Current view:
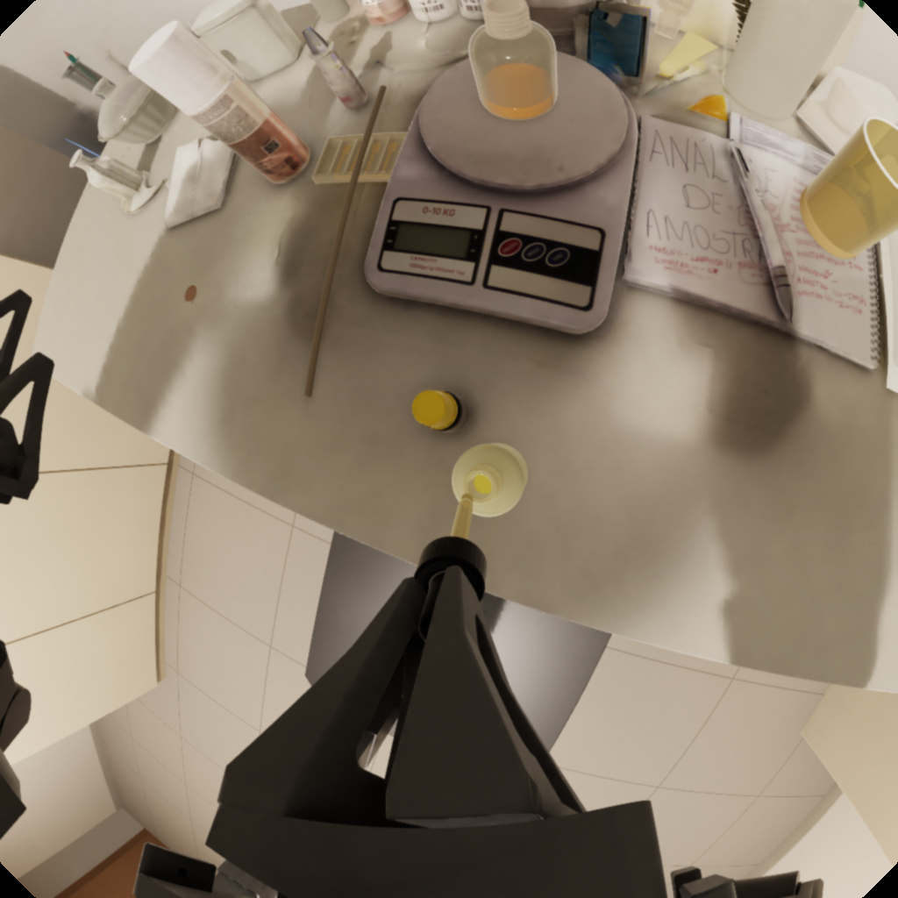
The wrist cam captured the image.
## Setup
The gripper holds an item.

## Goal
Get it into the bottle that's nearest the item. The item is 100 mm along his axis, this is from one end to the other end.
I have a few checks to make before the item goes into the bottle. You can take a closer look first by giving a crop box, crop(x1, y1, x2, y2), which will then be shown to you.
crop(430, 430, 530, 530)
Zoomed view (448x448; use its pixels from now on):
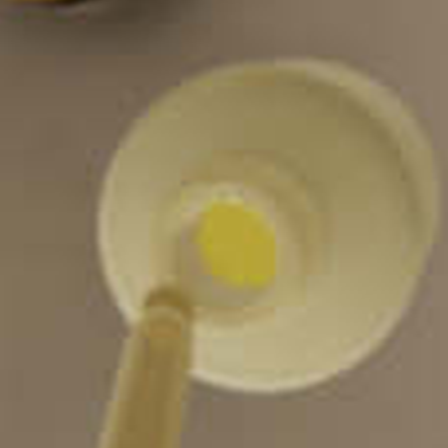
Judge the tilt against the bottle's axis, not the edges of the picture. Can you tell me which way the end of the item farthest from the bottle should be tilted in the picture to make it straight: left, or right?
Left
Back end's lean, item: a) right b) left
a
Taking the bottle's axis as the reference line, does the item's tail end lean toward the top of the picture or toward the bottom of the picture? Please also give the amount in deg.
Down, 15°
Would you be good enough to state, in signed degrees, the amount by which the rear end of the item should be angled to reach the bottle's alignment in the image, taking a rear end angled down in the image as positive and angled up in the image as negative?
-15°
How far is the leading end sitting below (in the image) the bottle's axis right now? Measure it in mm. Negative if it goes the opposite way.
4.8
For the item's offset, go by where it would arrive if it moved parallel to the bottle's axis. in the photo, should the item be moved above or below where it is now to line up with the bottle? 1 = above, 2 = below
1
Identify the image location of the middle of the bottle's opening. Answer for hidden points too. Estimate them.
(224,254)
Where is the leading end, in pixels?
(169,301)
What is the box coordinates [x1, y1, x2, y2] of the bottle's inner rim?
[172, 201, 276, 306]
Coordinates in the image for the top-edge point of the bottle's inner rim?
(224,201)
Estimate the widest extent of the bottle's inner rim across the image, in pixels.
106 px
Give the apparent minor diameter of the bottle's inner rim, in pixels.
103 px
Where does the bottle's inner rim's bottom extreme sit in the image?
(223,307)
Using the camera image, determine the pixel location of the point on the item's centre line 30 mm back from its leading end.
(143,427)
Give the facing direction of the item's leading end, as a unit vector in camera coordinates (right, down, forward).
[0.12, -0.28, 0.95]
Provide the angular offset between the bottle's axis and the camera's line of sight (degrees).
11°
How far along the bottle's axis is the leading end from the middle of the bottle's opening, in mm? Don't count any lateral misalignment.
Unclear from nearly end-on: roughly 0 to 11 mm. A look from the side would help.
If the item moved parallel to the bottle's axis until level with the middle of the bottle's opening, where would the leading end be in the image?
(174,297)
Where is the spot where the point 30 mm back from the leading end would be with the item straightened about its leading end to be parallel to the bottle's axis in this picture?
(107,346)
